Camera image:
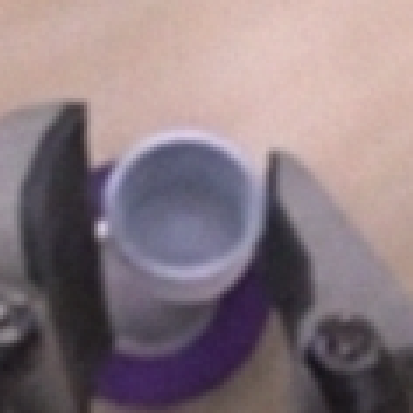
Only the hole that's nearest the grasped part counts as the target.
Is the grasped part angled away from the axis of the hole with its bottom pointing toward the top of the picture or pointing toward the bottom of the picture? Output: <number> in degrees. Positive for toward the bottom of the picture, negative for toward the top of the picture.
14.7
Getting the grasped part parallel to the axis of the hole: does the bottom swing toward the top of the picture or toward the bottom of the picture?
Up
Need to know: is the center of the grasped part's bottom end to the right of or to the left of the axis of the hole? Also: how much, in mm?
9.2 mm right
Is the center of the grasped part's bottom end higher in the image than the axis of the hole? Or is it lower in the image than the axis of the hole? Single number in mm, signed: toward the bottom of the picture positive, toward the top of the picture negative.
-6.3
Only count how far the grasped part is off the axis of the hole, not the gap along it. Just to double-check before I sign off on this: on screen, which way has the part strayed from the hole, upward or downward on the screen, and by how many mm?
Upward, 6.3 mm
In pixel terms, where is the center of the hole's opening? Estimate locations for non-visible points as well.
[146, 280]
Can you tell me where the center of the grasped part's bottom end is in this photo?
[186, 246]
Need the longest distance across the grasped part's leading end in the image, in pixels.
120
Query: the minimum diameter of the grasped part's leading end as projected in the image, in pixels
111
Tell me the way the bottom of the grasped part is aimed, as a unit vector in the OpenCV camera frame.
[0.03, 0.47, 0.88]
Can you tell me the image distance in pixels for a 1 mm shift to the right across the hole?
4.4
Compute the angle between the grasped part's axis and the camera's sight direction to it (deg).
20.8
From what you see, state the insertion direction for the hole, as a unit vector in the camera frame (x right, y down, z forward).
[0.03, 0.23, 0.97]
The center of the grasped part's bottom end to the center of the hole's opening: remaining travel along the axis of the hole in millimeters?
Unclear from nearly end-on: about 4 to 21 mm. A side view would settle it.
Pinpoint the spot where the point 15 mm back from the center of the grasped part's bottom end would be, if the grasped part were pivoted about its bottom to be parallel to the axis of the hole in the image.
[186, 237]
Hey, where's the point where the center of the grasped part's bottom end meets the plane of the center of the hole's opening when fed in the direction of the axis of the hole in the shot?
[187, 252]
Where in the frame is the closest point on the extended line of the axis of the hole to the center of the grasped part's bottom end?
[142, 276]
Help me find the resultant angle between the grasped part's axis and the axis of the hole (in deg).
14.7
